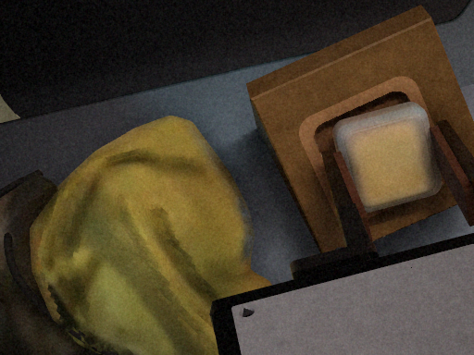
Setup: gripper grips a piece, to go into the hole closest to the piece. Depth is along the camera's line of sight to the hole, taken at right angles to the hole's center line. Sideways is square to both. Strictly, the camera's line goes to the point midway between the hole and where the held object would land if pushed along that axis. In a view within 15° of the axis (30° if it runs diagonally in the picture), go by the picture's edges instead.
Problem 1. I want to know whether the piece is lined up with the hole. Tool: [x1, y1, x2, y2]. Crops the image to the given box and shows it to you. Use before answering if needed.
[234, 30, 474, 270]
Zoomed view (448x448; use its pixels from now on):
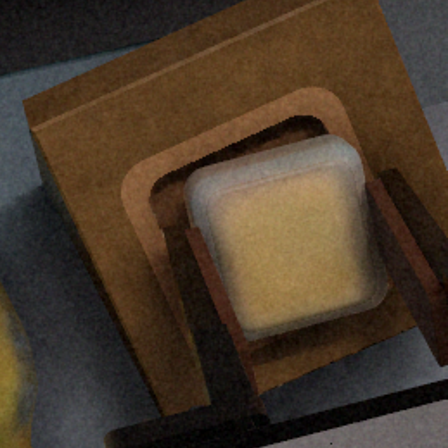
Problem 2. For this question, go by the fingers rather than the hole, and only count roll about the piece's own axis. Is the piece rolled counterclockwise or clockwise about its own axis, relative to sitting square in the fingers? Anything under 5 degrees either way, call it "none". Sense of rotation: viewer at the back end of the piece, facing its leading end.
none
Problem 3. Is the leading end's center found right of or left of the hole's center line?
right
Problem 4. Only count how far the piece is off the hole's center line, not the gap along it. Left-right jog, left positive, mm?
2 mm
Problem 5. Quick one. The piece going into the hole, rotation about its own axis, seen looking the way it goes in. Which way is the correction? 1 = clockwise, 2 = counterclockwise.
2
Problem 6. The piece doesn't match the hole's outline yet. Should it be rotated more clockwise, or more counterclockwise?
It should be rotated more counterclockwise.
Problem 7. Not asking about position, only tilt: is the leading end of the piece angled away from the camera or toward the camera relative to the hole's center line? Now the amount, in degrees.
away, 9 degrees
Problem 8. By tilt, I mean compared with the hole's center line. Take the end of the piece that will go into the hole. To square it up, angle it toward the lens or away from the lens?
Toward the lens
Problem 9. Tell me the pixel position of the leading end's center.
(281,233)
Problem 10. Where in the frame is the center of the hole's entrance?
(264,227)
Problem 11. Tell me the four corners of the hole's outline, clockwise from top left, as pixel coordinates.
(139,184), (317,105), (386,269), (213,345)
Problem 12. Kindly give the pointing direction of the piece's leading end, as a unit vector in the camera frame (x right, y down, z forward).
[-0.05, -0.21, 0.98]
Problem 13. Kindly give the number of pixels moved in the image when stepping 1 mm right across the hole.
5.1
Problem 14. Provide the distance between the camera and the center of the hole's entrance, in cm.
50.5 cm
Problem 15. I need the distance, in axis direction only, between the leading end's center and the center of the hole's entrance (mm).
4 mm
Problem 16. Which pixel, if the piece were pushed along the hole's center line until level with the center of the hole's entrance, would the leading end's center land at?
(278,226)
